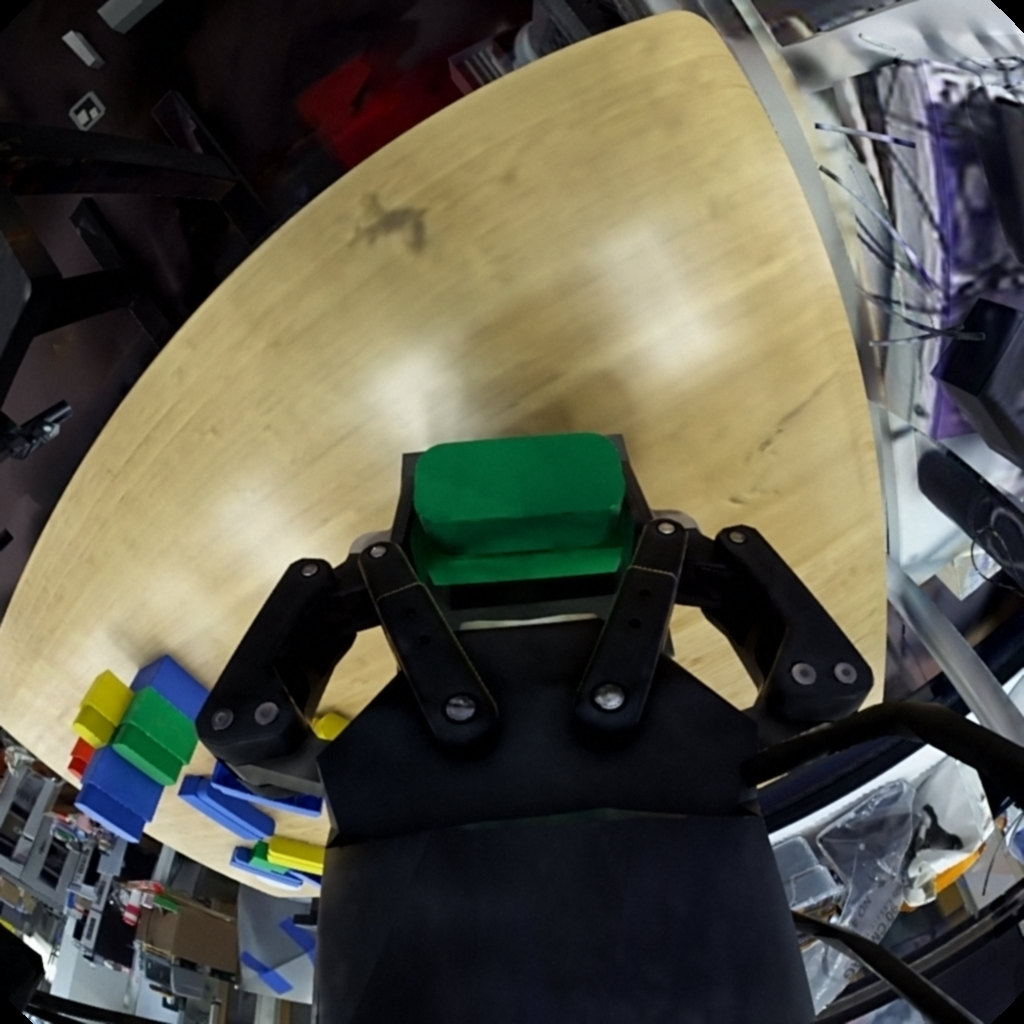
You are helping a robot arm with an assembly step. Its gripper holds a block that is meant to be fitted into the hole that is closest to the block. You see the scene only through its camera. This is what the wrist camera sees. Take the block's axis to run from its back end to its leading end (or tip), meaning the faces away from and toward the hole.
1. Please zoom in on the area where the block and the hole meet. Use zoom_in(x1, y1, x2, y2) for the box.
zoom_in(370, 350, 740, 720)
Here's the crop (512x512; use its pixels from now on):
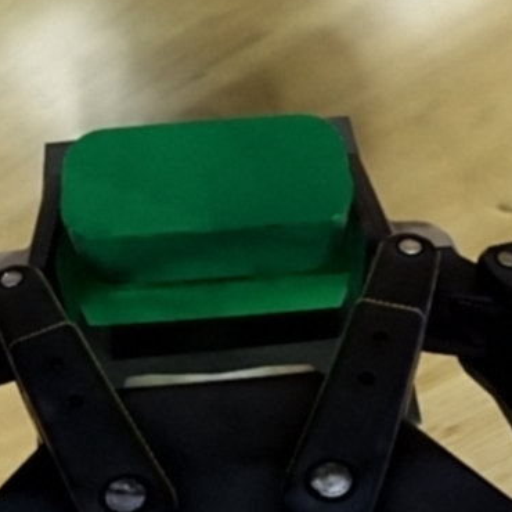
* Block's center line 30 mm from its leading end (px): (206, 196)
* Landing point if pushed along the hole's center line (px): (212, 284)

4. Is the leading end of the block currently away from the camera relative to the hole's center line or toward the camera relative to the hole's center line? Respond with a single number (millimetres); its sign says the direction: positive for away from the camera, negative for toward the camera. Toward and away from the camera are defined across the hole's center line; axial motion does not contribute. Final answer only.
1

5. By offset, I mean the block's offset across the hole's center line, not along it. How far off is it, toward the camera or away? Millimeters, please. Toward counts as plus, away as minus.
-1 mm
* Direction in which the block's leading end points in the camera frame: [0.05, 0.51, 0.86]

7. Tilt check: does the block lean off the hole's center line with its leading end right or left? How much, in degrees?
Right, 0.7°

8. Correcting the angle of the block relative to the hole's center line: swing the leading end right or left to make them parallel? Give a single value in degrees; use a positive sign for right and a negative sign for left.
-0.7

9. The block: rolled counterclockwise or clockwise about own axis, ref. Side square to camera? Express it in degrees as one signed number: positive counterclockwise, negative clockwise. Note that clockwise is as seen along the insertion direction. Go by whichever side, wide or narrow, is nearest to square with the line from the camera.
0.4
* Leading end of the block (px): (211, 261)
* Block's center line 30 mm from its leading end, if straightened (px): (208, 197)
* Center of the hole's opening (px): (222, 287)
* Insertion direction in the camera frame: [0.04, 0.51, 0.86]
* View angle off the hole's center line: 25.3°

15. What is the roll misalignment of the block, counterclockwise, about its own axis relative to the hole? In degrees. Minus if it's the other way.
-1.5

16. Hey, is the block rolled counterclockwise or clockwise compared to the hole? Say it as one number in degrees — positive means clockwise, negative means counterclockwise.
1.5
